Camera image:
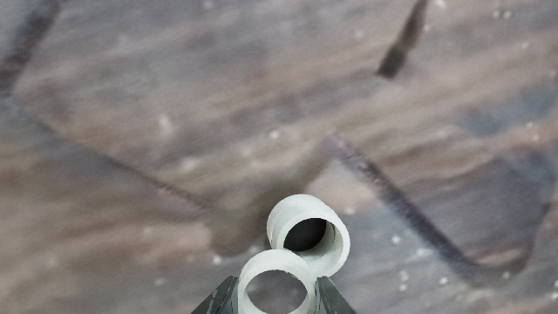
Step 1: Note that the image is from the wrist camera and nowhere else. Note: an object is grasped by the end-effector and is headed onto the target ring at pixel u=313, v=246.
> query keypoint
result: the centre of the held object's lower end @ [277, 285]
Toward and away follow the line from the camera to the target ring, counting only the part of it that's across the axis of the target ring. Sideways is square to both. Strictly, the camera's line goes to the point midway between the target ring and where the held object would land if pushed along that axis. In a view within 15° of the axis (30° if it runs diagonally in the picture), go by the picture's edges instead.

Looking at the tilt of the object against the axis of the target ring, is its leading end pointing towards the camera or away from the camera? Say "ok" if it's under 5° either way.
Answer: away
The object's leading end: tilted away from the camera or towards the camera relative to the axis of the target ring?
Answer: away
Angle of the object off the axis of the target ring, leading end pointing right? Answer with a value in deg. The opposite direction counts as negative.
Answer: 7
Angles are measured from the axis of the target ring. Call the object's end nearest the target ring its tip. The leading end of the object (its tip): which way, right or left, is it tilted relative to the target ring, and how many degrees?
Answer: Right, 7°
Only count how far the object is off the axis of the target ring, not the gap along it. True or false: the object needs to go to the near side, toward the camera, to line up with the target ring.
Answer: True
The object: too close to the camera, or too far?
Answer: Too far
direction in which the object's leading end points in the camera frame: [0.03, -0.16, 0.99]
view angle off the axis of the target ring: 25°
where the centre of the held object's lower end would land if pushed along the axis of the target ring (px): [275, 280]
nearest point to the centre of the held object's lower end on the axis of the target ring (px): [315, 251]
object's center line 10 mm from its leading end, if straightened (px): [282, 303]
